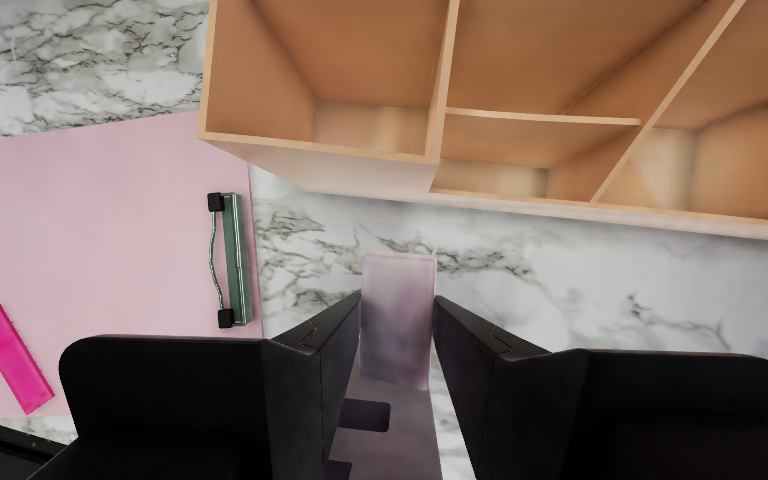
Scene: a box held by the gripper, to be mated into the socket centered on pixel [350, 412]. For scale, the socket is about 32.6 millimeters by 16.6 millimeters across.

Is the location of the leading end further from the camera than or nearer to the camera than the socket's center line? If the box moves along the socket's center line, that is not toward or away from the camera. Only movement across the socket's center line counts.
further
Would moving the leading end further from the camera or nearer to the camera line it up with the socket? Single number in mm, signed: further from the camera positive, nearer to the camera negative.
-7.5
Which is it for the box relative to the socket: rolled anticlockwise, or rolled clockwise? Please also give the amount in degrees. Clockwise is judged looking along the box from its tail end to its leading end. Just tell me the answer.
clockwise, 9.5 degrees
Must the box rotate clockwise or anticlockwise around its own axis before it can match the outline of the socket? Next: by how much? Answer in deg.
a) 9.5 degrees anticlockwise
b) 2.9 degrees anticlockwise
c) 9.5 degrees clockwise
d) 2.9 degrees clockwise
a
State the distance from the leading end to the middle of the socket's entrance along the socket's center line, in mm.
11.5 mm
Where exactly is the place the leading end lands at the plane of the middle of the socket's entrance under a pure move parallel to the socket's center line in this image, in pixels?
[393, 401]
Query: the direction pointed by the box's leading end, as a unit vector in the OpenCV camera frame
[-0.04, 1.00, 0.09]
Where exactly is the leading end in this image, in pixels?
[394, 375]
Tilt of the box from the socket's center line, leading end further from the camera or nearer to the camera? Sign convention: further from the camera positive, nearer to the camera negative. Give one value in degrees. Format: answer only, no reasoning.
4.5
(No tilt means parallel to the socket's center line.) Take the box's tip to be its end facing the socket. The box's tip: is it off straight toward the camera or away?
Away, by 4.5°.
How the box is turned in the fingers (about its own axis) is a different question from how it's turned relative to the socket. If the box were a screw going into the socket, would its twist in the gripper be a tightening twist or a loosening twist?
It would be a tightening twist of 14.7 degrees.
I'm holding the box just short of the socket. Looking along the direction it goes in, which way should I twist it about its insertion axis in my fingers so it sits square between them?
Counterclockwise
